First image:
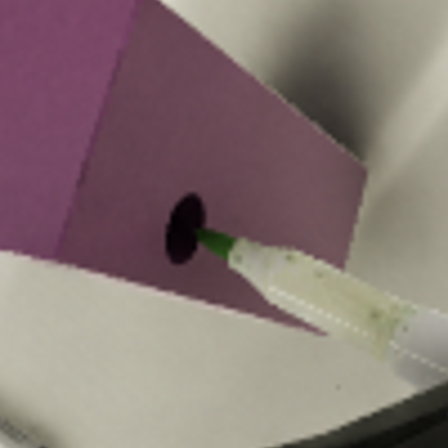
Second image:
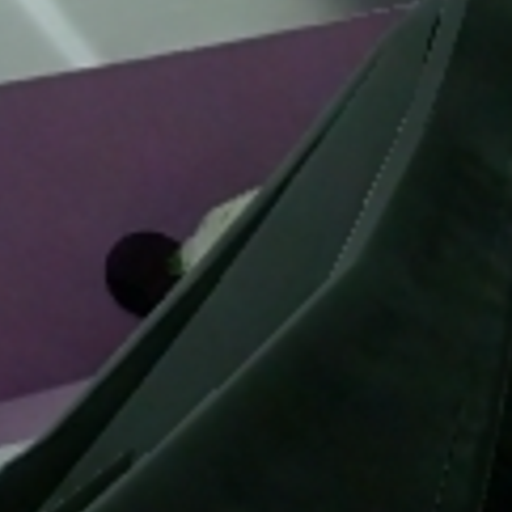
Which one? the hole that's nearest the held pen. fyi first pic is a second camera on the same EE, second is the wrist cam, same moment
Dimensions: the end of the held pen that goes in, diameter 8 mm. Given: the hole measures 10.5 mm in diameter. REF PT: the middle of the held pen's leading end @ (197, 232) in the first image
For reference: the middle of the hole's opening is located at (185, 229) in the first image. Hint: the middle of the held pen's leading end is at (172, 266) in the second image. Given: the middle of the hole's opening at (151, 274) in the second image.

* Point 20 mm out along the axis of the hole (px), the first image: (310, 255)
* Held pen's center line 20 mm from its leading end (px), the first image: (311, 290)
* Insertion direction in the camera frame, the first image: [-0.94, -0.13, 0.32]
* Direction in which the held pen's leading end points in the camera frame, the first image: [-0.87, -0.36, 0.35]
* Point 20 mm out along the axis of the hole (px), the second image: (210, 202)
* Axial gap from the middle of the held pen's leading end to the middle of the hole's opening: 0.6 mm
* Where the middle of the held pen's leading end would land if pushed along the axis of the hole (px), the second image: (171, 268)
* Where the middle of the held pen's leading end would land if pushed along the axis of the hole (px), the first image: (193, 231)

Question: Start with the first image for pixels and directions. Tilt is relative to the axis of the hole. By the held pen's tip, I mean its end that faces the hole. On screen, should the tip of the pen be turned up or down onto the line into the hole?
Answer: down

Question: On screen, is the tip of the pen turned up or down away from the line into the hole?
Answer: up

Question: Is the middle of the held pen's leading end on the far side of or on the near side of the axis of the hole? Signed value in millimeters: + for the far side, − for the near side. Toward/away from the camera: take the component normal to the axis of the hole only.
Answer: +2.4

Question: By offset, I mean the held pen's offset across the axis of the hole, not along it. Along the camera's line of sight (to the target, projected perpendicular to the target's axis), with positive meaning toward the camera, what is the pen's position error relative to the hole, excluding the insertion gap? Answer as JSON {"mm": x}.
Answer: {"mm": -2.4}
